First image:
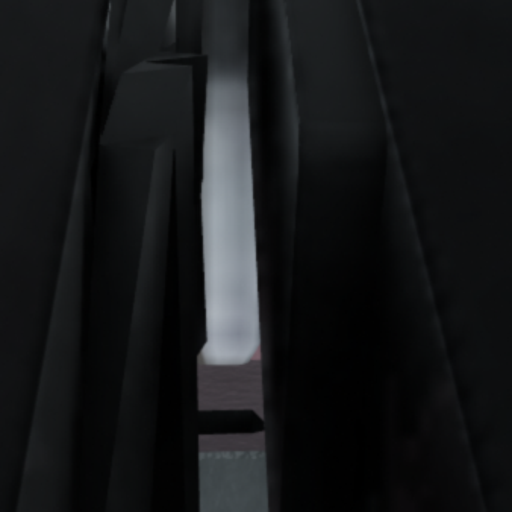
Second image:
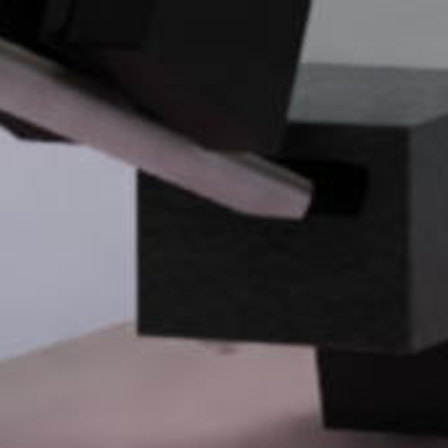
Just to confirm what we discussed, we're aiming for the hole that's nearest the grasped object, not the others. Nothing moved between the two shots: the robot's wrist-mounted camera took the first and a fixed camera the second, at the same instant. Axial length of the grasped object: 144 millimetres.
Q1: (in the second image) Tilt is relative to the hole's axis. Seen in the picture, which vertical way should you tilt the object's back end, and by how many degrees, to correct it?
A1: Down, 17°
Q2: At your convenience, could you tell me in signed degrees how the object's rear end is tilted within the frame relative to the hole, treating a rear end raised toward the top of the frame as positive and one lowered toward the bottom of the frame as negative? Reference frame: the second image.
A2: +17°
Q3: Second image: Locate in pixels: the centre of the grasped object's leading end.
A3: (282, 199)
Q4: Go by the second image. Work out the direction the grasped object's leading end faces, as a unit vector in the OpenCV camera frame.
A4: [0.40, 0.15, 0.90]
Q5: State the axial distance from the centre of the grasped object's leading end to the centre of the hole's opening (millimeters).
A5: 6.4
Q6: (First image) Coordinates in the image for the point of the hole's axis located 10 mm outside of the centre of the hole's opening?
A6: (212, 315)
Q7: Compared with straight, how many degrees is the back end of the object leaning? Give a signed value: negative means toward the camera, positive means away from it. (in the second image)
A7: -5°
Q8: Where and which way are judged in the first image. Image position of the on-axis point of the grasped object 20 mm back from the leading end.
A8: (221, 162)
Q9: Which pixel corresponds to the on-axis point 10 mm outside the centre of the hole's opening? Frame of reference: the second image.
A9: (272, 202)
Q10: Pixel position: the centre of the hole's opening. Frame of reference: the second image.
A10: (319, 187)
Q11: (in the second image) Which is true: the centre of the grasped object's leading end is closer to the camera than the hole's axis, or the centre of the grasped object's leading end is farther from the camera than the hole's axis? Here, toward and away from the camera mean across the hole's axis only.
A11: farther
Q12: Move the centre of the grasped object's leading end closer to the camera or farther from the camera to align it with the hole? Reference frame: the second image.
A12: closer
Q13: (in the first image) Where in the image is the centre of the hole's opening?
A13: (213, 422)
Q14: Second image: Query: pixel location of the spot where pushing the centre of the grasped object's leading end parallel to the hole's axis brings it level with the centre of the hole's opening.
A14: (311, 189)
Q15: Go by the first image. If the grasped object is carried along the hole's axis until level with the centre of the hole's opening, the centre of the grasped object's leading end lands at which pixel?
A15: (220, 420)
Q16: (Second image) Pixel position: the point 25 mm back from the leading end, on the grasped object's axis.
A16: (163, 146)
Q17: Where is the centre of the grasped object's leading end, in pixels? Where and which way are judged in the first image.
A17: (220, 353)
